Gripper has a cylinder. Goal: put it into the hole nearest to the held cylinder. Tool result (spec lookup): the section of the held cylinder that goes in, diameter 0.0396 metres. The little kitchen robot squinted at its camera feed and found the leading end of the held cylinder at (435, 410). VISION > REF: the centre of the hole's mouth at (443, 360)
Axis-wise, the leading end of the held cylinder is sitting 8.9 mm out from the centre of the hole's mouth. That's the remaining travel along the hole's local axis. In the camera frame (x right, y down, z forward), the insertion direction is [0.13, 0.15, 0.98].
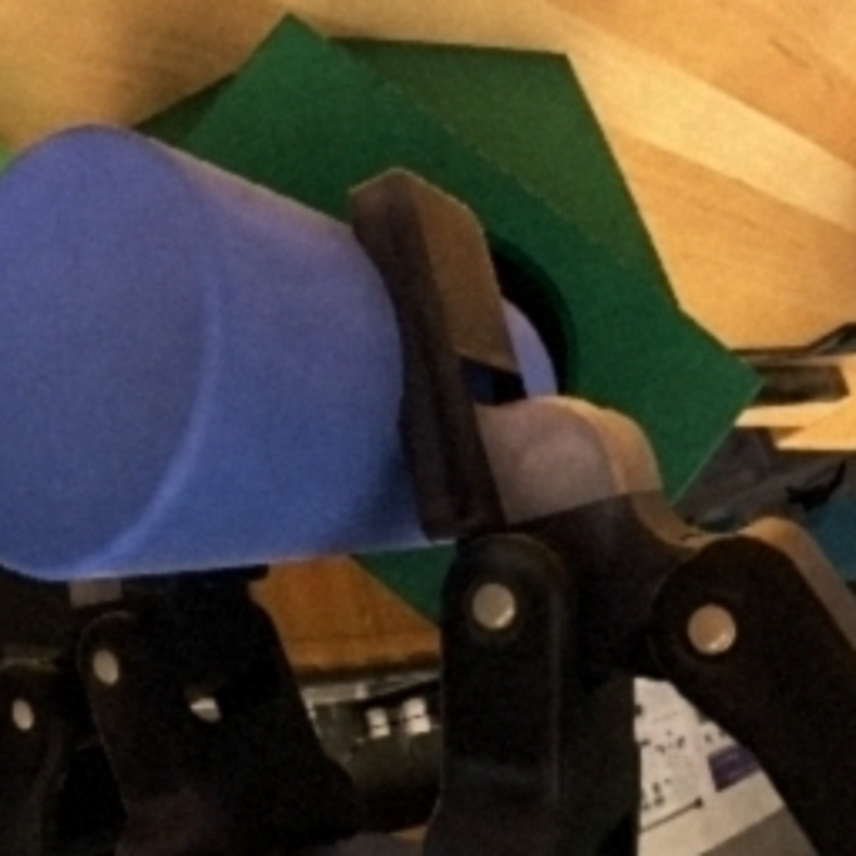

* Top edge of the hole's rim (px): (441, 223)
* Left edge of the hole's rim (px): (305, 361)
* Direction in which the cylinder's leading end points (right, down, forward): [0.54, 0.22, 0.81]
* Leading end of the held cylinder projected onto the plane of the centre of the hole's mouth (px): (436, 409)
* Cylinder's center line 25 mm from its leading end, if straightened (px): (433, 414)
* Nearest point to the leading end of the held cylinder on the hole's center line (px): (442, 358)
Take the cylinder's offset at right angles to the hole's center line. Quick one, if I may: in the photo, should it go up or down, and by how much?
Up, 8 mm
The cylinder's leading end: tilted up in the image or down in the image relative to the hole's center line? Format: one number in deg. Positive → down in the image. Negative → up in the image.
+6
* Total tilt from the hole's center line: 26°
